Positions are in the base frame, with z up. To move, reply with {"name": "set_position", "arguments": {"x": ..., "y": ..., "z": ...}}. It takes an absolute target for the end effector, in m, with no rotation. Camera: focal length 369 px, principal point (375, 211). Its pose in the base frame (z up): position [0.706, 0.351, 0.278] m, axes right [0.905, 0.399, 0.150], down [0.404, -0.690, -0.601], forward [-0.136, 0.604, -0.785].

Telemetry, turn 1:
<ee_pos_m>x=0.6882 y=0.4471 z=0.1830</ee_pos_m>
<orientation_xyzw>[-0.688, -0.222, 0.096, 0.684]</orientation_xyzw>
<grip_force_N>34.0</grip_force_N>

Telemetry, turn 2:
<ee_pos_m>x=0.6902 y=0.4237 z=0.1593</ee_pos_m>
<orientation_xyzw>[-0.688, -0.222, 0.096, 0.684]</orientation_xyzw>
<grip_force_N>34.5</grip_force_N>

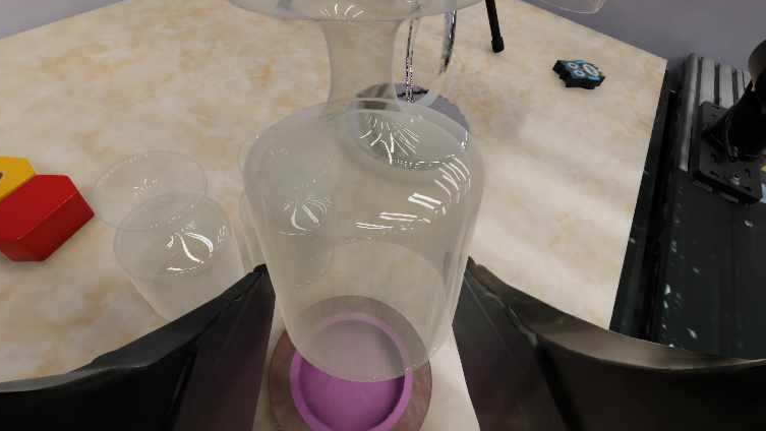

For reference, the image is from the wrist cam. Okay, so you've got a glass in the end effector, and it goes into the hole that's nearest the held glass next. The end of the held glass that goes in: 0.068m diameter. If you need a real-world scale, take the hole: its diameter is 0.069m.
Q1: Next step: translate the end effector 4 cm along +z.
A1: {"name": "set_position", "arguments": {"x": 0.6902, "y": 0.4237, "z": 0.1993}}
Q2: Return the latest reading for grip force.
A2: 34.5 N
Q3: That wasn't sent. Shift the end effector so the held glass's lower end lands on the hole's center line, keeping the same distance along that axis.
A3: {"name": "set_position", "arguments": {"x": 0.6947, "y": 0.4258, "z": 0.1593}}
